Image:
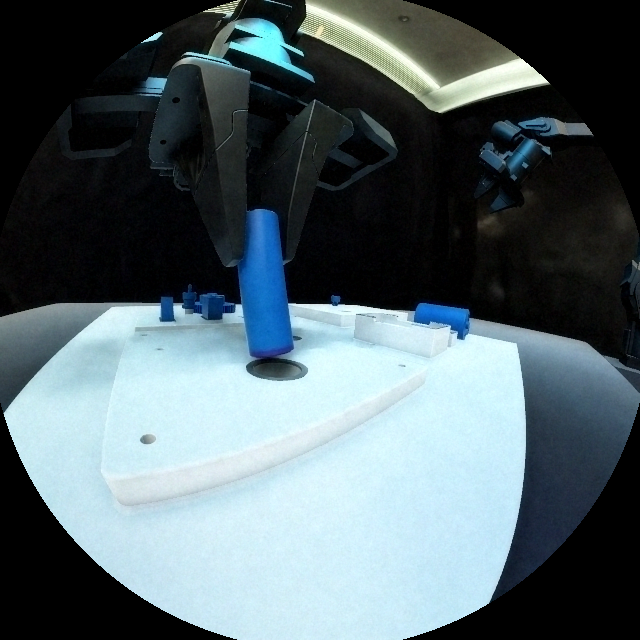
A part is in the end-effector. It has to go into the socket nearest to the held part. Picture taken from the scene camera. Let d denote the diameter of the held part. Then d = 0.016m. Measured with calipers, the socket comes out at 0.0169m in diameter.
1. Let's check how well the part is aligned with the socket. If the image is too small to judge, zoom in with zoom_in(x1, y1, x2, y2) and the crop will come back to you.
zoom_in(90, 160, 370, 440)
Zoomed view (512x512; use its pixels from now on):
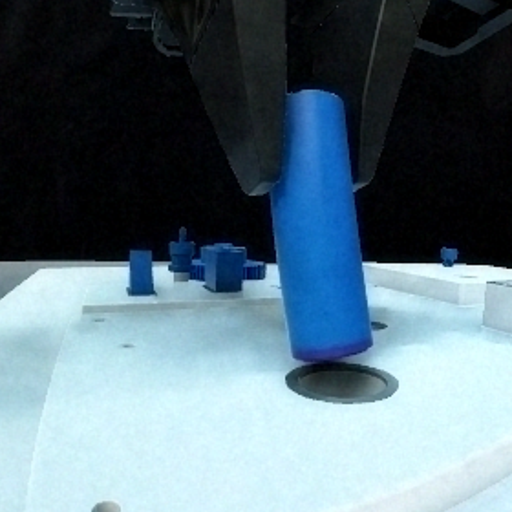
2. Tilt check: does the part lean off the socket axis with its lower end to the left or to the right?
right
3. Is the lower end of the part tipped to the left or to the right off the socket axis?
right
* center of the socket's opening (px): [342, 380]
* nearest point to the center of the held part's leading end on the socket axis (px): [343, 355]
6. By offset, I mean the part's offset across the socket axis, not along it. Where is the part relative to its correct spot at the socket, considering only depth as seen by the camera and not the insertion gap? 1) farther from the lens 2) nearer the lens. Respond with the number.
1
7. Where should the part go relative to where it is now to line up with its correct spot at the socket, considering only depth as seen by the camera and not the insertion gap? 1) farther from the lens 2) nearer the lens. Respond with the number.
2
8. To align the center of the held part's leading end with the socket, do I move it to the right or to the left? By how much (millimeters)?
2.1 mm right
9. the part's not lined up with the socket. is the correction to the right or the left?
to the right
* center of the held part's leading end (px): [332, 352]
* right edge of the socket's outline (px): [387, 382]
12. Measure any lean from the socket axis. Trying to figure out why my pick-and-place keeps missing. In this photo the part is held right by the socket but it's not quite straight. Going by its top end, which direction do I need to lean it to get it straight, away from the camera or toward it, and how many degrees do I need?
Toward the camera, 7°
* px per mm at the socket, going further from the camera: 1.8
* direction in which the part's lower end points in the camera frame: [0.13, 0.99, 0.05]
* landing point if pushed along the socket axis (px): [332, 376]
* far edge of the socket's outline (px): [342, 366]
